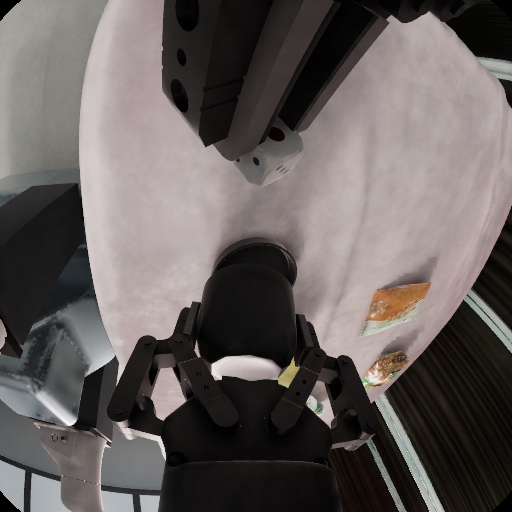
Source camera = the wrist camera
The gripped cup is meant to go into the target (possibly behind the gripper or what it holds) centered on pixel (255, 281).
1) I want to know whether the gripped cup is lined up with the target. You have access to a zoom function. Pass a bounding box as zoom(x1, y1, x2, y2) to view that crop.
zoom(110, 170, 350, 410)
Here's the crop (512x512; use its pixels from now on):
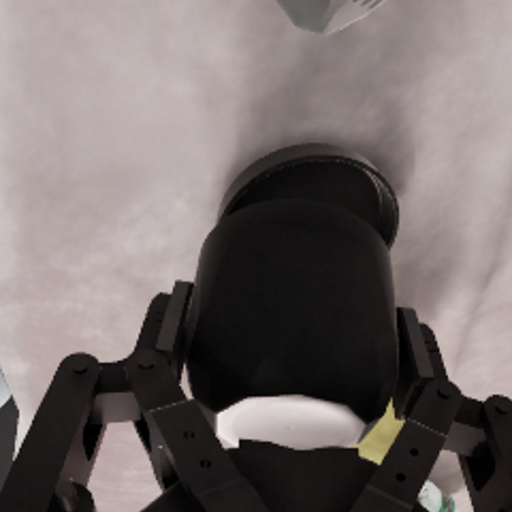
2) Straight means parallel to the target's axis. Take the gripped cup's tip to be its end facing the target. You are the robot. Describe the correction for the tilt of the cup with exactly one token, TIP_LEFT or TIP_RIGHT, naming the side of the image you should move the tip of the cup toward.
TIP_LEFT
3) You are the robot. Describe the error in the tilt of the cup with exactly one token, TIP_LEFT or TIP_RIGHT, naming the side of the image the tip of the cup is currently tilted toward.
TIP_RIGHT
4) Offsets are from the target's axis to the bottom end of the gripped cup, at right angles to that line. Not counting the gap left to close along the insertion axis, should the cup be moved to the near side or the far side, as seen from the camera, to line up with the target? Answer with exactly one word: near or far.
far
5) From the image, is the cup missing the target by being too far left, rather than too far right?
Yes
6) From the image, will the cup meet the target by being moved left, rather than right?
No
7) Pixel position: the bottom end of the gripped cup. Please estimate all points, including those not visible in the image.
(294, 274)
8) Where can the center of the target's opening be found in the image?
(310, 238)
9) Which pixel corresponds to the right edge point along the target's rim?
(394, 208)
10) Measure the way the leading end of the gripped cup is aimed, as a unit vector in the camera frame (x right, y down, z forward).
[0.00, -0.59, 0.81]
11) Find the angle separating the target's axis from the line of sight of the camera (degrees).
41 deg
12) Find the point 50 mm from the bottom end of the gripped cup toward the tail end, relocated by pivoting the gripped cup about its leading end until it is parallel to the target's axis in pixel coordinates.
(327, 376)
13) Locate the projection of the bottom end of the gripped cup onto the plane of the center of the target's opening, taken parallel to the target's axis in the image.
(282, 235)
